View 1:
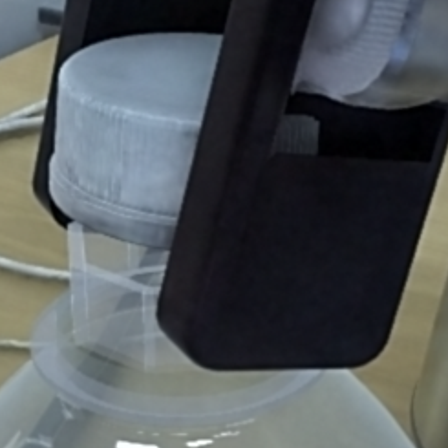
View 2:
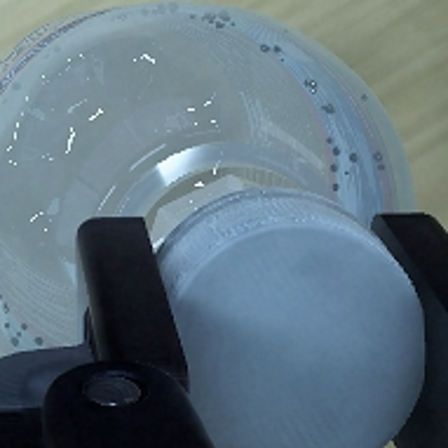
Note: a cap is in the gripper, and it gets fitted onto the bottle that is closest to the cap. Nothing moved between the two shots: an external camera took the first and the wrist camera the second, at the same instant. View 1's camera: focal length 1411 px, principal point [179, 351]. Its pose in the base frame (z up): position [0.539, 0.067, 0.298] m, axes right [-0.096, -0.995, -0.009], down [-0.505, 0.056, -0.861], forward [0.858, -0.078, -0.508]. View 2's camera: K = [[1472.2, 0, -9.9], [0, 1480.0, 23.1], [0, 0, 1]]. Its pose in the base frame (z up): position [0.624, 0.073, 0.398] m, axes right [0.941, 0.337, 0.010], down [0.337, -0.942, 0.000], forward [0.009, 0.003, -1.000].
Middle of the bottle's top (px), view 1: [180, 238]
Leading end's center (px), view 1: [197, 193]
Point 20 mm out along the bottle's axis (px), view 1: [179, 38]
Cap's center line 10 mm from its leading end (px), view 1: [203, 94]
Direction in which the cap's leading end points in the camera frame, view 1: [-0.06, 0.88, 0.48]
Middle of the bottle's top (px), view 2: [248, 289]
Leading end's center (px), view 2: [269, 319]
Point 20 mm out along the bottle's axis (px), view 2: [287, 327]
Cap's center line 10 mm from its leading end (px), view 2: [289, 347]
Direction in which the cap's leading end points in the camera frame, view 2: [-0.01, -0.07, 1.00]
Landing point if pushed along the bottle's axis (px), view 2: [262, 312]
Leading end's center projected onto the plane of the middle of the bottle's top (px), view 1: [197, 227]
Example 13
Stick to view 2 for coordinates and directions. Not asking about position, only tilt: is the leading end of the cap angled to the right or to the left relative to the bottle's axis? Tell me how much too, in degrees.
0°
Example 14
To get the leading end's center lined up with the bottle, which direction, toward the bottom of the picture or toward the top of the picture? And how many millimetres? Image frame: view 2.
3 mm up
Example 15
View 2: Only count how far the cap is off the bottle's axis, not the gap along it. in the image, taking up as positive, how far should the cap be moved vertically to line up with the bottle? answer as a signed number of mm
+3 mm
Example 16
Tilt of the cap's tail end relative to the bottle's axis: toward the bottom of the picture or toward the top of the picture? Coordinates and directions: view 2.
Down
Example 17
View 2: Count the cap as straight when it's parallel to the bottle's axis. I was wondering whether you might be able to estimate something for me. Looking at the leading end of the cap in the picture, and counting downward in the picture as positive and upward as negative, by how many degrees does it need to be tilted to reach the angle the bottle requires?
+4°
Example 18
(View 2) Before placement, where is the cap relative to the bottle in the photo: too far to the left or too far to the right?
It's too far to the right.
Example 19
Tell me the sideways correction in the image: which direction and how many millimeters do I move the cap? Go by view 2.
Left, 2 mm
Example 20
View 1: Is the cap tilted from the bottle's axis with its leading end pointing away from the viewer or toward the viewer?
Toward
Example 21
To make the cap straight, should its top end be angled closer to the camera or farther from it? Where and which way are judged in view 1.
It should be angled closer to the camera.
